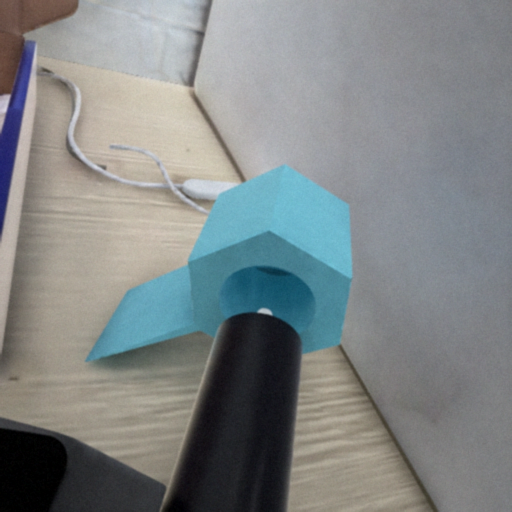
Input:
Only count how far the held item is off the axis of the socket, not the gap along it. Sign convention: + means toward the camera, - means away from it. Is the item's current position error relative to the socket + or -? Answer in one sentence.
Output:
The error is -.

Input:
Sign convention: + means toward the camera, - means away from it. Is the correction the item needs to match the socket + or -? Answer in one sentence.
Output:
The correction is +.

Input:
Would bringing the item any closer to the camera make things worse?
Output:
No
